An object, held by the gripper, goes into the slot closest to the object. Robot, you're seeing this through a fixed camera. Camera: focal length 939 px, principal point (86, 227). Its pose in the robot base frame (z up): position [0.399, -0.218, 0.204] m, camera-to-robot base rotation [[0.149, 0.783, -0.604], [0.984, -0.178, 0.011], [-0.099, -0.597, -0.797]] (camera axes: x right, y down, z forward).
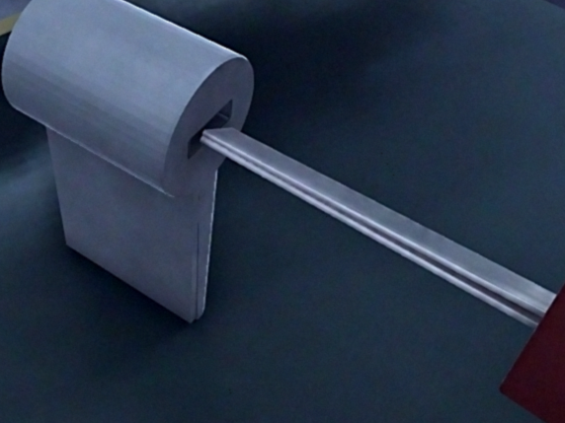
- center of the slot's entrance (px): (210, 129)
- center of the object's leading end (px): (216, 134)
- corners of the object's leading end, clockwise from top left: (203, 129), (233, 127), (228, 139), (198, 141)
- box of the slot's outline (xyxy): [189, 101, 230, 157]
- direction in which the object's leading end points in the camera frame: [-0.71, -0.48, 0.52]
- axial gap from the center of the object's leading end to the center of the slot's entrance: 1.5 mm
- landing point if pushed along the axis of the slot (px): (208, 130)
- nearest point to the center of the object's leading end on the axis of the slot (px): (218, 133)
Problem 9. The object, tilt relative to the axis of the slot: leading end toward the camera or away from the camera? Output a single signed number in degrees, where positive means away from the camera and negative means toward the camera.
+5
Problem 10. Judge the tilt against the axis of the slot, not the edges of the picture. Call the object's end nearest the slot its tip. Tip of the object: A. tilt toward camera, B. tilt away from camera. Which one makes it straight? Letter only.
A
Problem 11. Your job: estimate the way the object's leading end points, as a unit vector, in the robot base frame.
[-0.79, -0.61, -0.06]
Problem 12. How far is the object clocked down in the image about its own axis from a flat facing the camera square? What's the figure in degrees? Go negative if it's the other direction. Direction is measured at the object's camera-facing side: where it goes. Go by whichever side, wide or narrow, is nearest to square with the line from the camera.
+17
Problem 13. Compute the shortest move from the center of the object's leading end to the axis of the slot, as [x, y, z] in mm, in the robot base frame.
[-0.4, 0.4, -0.2]
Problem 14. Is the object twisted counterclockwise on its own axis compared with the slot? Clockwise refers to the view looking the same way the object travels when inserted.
no
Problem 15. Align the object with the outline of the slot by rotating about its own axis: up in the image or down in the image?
down
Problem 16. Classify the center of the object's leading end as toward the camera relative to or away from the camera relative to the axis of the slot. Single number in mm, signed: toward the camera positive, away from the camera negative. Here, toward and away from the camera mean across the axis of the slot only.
+0.5
